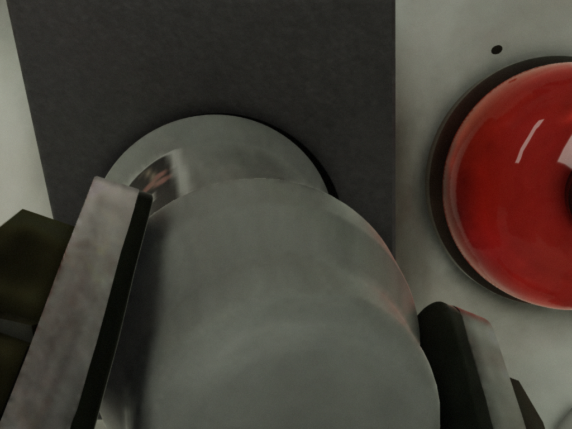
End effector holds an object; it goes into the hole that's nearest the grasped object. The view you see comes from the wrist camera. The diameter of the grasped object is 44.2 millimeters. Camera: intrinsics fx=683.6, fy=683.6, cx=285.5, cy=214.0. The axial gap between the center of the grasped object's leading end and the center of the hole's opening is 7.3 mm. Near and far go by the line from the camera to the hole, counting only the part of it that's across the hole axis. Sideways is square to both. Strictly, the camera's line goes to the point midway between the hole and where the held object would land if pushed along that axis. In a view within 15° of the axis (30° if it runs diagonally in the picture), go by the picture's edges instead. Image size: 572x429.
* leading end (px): (214, 234)
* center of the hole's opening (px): (225, 227)
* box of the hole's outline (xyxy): [110, 113, 343, 327]
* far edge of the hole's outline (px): (187, 318)
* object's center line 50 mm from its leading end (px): (260, 353)
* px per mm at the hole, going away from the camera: 4.6
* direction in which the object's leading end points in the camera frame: [-0.20, -0.24, 0.95]
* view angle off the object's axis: 17 degrees
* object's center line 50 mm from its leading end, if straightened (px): (137, 416)
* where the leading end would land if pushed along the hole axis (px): (221, 218)
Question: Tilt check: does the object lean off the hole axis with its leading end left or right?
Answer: left
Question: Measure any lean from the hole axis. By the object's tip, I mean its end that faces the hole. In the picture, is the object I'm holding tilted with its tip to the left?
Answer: Yes
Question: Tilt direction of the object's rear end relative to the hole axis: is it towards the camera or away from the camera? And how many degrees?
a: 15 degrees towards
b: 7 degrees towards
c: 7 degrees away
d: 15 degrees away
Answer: a
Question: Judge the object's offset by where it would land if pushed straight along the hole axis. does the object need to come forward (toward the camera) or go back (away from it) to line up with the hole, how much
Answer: back, 1.4 mm
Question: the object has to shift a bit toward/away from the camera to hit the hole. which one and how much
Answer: away, 1.4 mm
